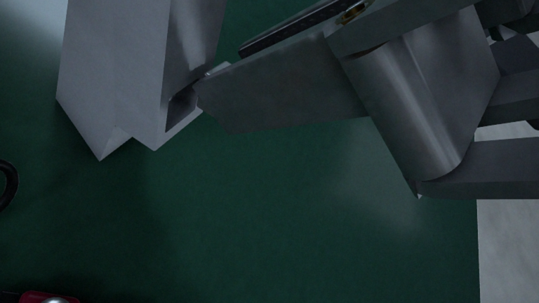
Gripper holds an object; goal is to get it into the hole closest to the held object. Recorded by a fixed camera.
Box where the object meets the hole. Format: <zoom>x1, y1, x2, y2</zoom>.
<zoom>110, 0, 300, 190</zoom>
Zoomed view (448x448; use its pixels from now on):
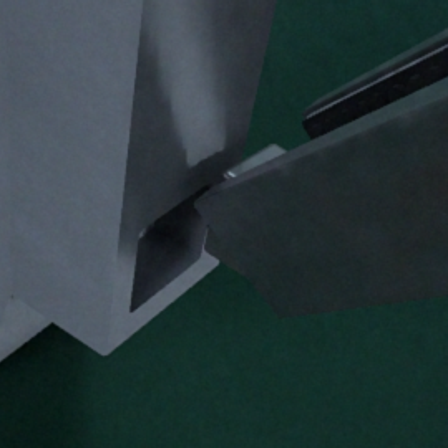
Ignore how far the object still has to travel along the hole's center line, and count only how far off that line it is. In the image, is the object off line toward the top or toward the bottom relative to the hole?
Toward the top
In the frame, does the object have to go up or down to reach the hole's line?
It has to go down in the frame.
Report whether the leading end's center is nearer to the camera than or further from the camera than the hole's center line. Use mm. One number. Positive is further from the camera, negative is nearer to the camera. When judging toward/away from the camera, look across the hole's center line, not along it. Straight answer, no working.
2.2
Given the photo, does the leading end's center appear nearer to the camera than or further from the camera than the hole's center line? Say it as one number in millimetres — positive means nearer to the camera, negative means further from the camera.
-2.2
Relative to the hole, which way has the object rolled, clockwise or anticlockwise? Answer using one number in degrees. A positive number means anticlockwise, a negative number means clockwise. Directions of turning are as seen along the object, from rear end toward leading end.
-5.0
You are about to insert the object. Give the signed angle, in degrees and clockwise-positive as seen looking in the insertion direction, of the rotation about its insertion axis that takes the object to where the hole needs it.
-5.0°
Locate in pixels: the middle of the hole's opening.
(172, 246)
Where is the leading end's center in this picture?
(239, 193)
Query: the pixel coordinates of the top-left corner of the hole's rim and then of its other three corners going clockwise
(139, 231), (216, 177), (200, 258), (128, 315)
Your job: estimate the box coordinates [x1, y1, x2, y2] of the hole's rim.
[128, 177, 216, 315]
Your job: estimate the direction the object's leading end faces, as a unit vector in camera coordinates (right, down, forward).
[-0.83, -0.53, 0.16]
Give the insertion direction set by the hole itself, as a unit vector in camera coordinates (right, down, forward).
[-0.83, -0.53, 0.14]
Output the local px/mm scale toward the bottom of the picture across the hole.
6.2
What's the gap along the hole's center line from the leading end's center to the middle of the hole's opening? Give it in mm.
4.0 mm
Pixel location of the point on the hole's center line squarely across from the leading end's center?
(192, 259)
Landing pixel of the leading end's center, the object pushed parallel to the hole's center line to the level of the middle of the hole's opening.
(220, 181)
